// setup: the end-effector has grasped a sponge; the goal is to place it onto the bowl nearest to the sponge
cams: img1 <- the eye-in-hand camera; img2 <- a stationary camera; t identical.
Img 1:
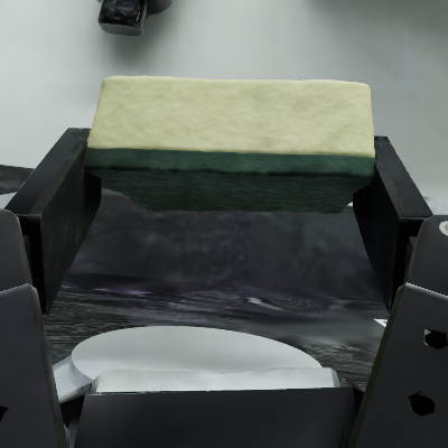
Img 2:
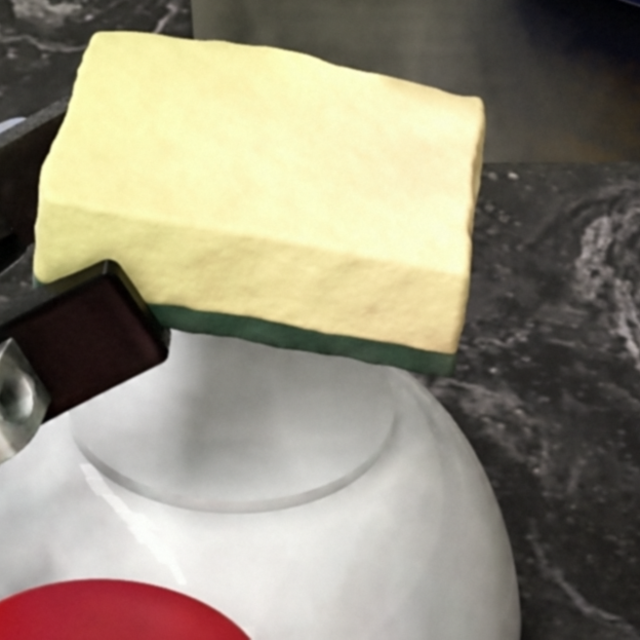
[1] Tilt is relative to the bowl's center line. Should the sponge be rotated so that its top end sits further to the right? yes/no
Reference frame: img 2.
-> no

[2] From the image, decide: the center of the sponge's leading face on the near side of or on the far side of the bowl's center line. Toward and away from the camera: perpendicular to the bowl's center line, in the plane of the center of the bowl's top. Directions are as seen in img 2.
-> Near side

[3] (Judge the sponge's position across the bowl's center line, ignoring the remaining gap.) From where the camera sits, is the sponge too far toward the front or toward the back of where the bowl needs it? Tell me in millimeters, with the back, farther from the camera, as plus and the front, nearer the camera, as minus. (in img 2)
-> -2.6 mm

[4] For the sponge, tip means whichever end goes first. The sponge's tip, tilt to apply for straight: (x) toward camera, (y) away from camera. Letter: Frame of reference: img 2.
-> y

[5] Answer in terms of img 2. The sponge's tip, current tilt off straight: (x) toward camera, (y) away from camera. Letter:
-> x

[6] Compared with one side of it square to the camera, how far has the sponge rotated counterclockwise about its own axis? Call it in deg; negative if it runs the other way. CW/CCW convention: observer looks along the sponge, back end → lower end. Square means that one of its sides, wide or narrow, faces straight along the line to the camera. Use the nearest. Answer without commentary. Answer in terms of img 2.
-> -1.0
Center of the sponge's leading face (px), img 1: [234, 200]
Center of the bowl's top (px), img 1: [202, 356]
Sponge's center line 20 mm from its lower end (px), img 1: [239, 131]
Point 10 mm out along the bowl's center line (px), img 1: [208, 312]
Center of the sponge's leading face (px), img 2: [258, 247]
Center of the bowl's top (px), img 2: [230, 399]
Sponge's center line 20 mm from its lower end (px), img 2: [273, 156]
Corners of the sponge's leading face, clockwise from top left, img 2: [79, 119], [474, 188], [450, 386], [24, 310]
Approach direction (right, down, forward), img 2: [-0.01, 0.81, 0.58]
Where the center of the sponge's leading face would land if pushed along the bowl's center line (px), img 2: [253, 408]
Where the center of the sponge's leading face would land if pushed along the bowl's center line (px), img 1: [212, 353]

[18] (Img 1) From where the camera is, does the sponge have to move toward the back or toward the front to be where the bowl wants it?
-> front

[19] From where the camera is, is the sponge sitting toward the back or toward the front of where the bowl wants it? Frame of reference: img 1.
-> back
